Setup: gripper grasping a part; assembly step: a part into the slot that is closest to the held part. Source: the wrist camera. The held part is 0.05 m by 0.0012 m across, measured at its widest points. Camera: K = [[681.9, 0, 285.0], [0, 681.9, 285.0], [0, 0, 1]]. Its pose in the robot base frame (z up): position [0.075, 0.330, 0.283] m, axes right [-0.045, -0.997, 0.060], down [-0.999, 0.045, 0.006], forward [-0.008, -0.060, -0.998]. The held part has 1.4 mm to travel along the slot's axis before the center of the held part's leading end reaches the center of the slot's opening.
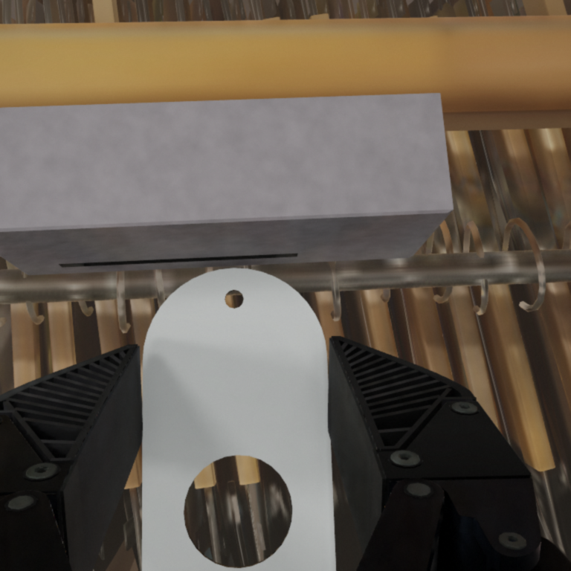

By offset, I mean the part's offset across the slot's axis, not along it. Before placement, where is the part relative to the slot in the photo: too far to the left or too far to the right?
It's too far to the right.
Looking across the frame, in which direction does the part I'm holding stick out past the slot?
To the right.
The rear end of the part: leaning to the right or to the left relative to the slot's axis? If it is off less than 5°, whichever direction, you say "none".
none
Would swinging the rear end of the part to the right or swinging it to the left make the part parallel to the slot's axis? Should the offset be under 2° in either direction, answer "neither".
neither
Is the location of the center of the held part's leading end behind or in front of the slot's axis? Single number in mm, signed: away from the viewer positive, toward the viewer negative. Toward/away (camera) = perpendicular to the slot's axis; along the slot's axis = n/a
5.0
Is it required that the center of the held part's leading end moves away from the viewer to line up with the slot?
No
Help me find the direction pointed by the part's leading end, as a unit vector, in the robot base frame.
[0.98, -0.02, -0.17]
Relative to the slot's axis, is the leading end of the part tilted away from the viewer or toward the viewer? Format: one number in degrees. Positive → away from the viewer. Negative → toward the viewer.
-3
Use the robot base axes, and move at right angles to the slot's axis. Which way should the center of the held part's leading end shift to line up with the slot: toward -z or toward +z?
+z
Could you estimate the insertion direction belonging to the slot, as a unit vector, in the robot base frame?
[0.98, 0.00, -0.22]
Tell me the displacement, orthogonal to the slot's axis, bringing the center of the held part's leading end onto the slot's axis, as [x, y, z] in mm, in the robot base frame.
[1.3, 14.2, 5.7]
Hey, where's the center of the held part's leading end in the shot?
[233, 268]
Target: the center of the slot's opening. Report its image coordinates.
[179, 260]
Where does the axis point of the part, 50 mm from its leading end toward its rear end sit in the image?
[237, 452]
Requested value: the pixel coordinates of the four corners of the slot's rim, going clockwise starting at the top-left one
[81, 263], [275, 254], [275, 257], [84, 266]
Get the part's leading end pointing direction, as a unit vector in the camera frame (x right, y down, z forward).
[-0.03, -0.99, 0.17]
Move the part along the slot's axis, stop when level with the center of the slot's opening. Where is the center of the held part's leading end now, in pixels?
[233, 263]
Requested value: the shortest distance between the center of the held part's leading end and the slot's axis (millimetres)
15.4 mm
